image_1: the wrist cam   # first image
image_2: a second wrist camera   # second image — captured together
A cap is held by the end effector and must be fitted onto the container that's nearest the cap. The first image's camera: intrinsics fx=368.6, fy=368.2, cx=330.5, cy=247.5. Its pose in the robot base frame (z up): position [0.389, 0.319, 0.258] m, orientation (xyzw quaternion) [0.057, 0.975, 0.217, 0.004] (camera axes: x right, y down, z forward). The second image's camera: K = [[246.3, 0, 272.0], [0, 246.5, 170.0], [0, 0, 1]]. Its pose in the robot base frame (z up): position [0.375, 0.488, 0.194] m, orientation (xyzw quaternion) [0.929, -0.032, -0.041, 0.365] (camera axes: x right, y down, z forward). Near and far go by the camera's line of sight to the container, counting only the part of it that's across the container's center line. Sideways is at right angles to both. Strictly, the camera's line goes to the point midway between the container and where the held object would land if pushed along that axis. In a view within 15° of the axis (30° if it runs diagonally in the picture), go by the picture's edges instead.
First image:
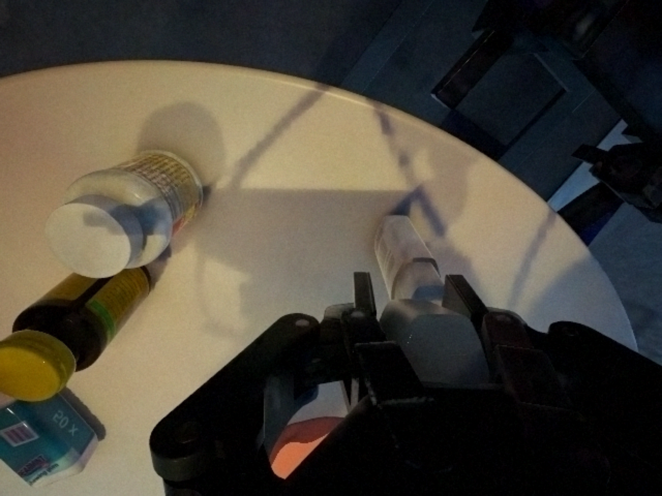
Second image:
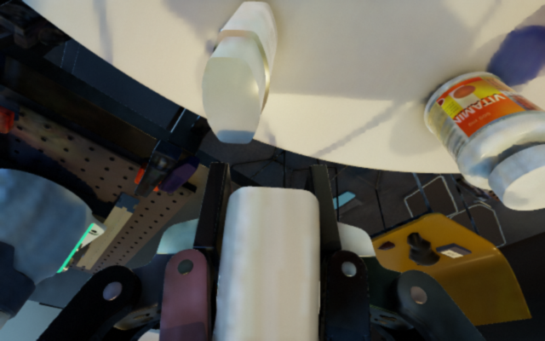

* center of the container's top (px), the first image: [427, 318]
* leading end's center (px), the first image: [408, 355]
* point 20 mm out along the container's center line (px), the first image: [438, 344]
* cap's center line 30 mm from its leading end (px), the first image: [429, 378]
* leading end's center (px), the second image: [273, 206]
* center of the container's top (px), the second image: [231, 106]
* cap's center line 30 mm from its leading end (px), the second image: [267, 307]
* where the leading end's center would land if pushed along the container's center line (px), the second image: [277, 133]
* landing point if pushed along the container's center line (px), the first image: [390, 298]

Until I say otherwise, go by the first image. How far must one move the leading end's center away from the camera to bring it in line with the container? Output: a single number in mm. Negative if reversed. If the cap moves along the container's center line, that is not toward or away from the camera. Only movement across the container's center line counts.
19

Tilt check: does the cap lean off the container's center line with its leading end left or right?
left

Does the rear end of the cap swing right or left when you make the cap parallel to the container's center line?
left

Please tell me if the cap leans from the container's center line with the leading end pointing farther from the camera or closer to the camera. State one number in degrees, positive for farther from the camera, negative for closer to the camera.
26

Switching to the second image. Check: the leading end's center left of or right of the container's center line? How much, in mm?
right, 22 mm

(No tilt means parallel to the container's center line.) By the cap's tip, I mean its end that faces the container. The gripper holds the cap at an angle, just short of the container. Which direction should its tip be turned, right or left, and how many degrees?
Right, 5 degrees

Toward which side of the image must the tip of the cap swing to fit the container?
Right
